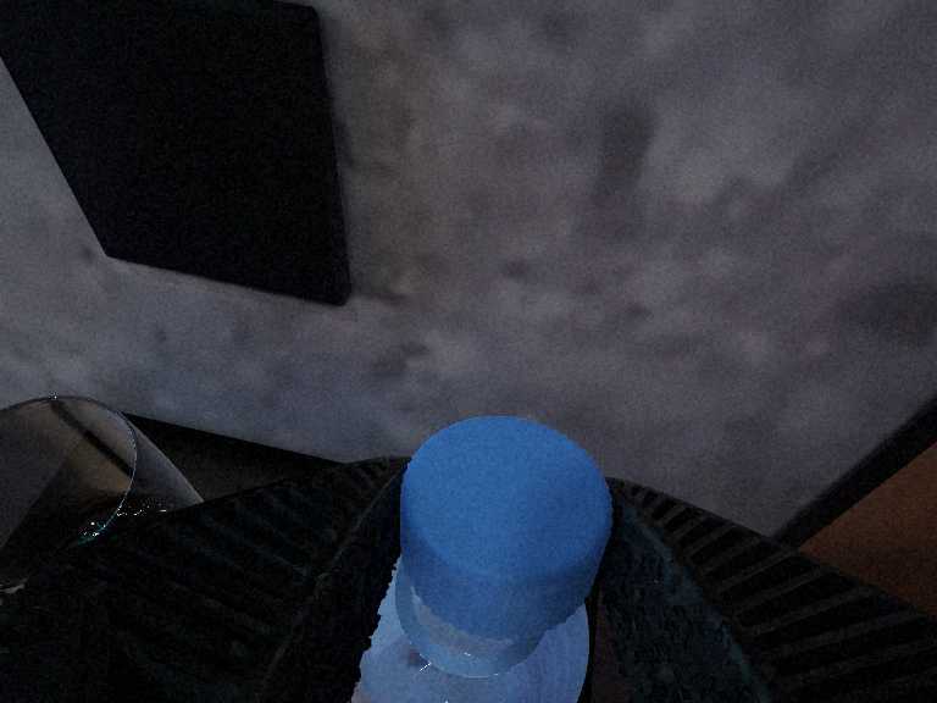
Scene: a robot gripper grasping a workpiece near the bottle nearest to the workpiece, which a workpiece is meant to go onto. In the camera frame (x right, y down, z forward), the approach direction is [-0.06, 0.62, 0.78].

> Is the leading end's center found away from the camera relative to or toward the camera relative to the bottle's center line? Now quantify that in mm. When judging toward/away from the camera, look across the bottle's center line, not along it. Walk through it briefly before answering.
Leading end at (498, 544), bottle at (478, 570)
Gap along the axis ≈ 22.6 mm
Pushed straight on, it lands at (486, 590)
Its miss has a component of 17.0 px toward the camera
Scale that way ≈ 5.41 px/mm
Offset = 17.0 / 5.41 = 3.1 mm
Answer: toward, 3.1 mm
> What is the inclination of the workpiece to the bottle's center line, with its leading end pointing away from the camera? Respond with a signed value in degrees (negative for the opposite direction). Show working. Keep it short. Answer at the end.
If it were straight, the workpiece would be seen about 22° from end-on
It's seen about 36° from end-on
Its tail end leans 36 - 22 = 14° away from the camera, so its leading end points toward the camera
Answer: -14
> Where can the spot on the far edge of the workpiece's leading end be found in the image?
(515, 472)
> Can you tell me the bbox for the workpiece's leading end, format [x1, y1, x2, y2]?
[400, 470, 595, 640]
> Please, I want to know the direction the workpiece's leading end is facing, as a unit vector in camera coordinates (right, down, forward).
[-0.07, 0.79, 0.61]
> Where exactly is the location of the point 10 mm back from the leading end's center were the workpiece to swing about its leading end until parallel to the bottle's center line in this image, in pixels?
(505, 518)
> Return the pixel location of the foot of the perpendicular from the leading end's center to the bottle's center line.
(488, 522)
